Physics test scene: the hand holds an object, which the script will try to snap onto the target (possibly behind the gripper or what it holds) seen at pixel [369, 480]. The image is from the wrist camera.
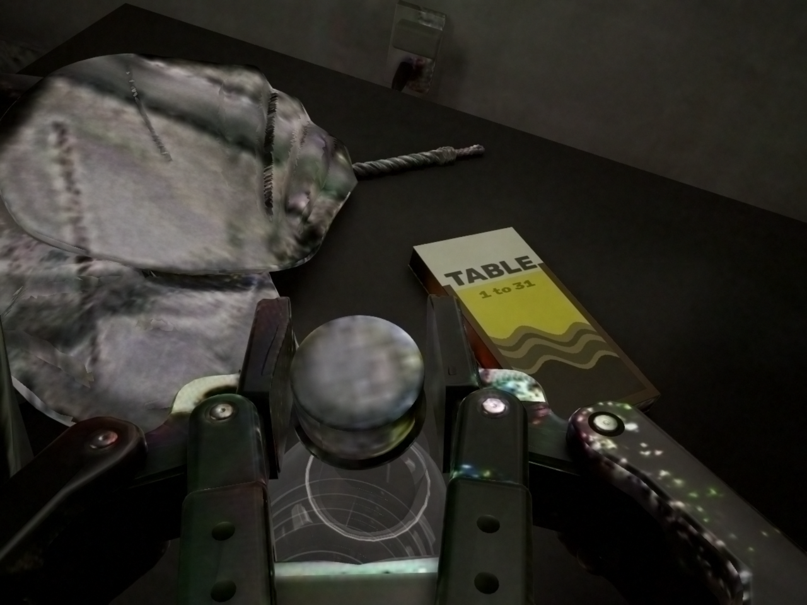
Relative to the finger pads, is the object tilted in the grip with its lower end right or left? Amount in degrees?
0 degrees

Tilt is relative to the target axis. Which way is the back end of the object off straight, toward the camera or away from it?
Toward the camera, by 11°.

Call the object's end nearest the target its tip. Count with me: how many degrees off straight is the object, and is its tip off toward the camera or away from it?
11 degrees, away from the camera.

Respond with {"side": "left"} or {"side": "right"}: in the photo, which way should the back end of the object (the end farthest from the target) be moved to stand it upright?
{"side": "right"}

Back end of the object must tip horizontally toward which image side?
Right

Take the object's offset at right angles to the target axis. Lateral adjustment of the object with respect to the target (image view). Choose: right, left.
Right

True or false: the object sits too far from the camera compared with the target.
True
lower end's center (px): (359, 407)
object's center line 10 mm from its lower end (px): (357, 386)
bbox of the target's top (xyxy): [298, 422, 437, 548]
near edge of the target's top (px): (352, 546)
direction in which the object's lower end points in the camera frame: [-0.02, 0.59, 0.80]
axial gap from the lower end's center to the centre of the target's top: 24.4 mm
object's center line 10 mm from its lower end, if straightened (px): (365, 381)
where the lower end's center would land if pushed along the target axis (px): (345, 462)
